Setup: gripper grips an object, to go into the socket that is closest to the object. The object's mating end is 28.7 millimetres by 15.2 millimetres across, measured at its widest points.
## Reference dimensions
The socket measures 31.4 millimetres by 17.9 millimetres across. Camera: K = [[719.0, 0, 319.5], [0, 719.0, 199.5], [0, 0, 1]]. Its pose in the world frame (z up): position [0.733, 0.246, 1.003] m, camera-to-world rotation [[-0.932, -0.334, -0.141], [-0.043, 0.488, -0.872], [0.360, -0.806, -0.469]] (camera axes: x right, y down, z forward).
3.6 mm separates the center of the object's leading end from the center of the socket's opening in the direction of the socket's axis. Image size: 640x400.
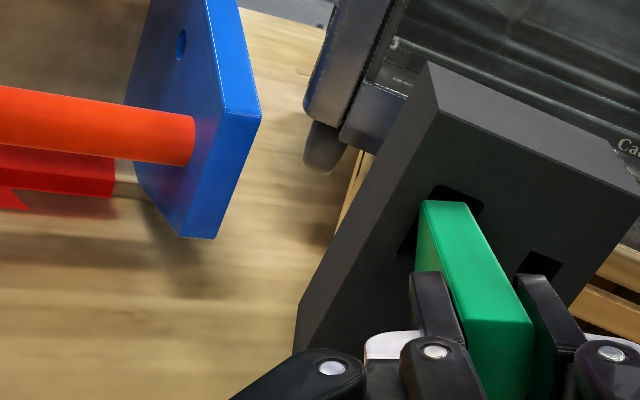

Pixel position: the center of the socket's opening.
(438, 230)

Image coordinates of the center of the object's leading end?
(440, 242)

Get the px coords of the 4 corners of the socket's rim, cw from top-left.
(437, 182), (486, 203), (440, 275), (393, 257)

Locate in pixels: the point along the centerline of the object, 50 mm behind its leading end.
(462, 305)

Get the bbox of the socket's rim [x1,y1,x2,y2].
[393, 182, 486, 275]

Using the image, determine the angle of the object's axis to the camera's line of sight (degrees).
20°

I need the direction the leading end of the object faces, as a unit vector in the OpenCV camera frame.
[0.05, -0.27, 0.96]

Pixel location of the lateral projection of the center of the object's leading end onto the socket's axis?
(439, 236)

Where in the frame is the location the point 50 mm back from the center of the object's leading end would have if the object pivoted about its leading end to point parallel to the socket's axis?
(458, 344)

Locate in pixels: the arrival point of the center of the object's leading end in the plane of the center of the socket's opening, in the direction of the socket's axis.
(439, 237)

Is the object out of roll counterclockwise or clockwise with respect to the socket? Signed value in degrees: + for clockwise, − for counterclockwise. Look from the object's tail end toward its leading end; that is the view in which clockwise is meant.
-21

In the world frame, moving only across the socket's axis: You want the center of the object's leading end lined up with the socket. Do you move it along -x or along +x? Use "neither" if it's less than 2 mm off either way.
neither

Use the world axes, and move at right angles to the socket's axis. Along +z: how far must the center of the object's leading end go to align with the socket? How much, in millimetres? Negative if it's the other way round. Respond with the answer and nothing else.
2.1

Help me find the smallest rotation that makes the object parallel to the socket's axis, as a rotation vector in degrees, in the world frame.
[-13, 0, 5]

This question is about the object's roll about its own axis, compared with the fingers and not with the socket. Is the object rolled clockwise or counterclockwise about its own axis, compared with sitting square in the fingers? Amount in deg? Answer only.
clockwise, 2°

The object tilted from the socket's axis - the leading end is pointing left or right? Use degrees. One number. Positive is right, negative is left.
-3

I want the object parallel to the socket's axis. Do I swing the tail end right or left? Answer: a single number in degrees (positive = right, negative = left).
-3

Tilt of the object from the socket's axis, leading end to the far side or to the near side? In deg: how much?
far side, 13°

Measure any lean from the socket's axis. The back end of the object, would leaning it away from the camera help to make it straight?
Yes

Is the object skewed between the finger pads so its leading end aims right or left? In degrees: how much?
right, 1°

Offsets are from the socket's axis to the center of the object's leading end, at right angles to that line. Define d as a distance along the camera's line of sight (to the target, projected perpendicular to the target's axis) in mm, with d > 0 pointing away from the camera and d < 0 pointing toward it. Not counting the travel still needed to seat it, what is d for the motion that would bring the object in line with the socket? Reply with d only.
-2.4

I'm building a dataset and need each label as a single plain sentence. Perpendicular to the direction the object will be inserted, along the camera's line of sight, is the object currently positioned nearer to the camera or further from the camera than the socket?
It is positioned further from the camera.
